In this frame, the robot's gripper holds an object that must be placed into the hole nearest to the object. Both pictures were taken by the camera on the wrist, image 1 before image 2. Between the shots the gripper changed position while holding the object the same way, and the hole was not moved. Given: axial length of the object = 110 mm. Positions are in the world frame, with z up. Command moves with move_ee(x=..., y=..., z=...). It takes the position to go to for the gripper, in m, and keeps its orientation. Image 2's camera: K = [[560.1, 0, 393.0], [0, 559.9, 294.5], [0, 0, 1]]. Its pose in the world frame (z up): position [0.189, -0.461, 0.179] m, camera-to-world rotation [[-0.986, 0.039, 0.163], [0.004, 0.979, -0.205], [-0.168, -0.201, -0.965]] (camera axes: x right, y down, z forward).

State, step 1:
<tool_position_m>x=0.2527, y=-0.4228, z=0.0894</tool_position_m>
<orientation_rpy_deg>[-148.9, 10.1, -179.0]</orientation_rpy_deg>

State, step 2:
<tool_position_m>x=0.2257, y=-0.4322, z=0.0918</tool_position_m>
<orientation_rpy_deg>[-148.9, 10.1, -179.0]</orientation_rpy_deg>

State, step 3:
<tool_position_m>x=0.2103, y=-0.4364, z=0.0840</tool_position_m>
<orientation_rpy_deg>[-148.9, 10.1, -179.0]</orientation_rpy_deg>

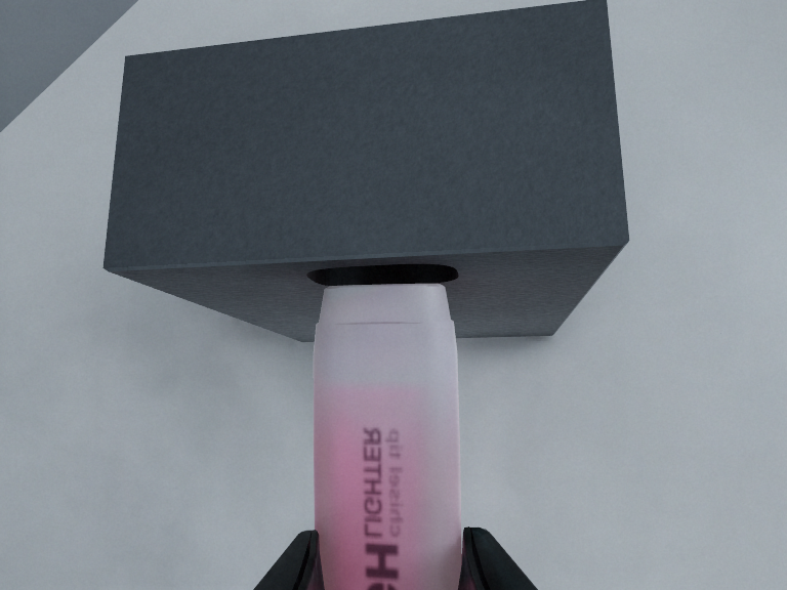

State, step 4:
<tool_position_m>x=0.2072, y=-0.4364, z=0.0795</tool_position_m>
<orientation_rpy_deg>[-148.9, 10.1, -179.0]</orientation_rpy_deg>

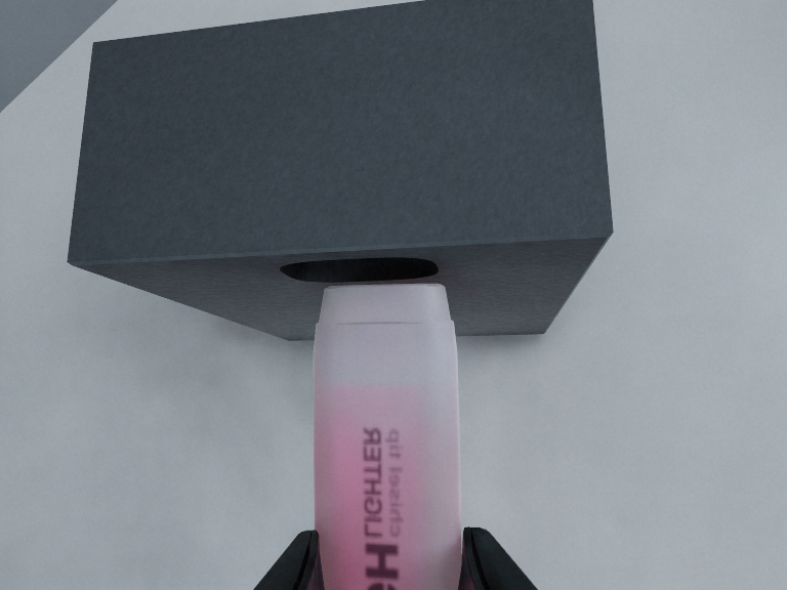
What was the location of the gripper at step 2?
x=0.2257, y=-0.4322, z=0.0918
